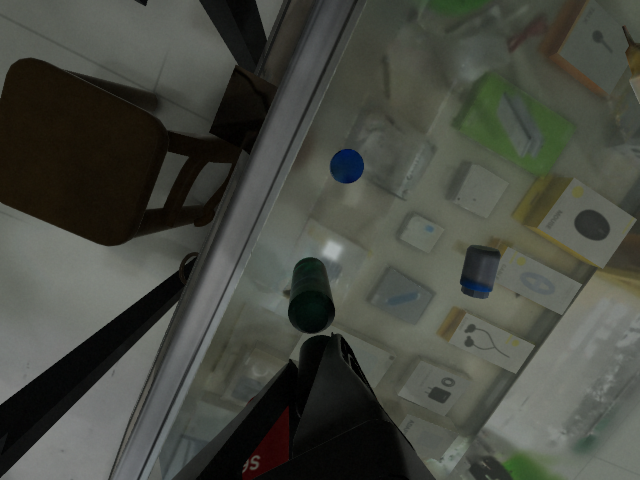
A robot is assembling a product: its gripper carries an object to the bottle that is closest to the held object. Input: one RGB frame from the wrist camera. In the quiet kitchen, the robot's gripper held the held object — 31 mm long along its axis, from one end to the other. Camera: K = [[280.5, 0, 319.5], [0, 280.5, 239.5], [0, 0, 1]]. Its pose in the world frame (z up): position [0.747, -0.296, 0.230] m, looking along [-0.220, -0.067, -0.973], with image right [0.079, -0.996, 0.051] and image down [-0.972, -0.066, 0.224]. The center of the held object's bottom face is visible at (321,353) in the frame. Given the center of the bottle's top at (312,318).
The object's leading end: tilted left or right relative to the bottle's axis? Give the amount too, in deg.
Right, 1.9°

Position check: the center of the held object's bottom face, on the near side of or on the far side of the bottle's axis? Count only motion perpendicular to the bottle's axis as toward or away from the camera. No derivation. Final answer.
Far side

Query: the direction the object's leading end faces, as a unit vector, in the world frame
[0.05, -0.03, -1.00]

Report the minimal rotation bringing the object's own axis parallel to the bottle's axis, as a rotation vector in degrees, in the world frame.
[1, 3, 0]

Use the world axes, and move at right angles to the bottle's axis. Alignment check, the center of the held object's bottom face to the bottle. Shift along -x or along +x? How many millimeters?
+x, 3.4 mm

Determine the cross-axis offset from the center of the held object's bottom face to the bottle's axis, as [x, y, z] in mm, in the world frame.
[3.4, 4.0, 0.0]

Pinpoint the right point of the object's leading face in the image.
(342,352)

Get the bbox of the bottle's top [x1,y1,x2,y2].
[294, 302, 329, 333]

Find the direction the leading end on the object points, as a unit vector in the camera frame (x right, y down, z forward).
[-0.02, -0.27, 0.96]

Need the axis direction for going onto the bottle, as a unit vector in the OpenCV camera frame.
[-0.05, -0.22, 0.97]

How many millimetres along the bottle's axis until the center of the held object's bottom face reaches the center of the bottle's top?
28.1 mm

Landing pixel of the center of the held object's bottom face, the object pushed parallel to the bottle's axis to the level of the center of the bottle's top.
(318,323)
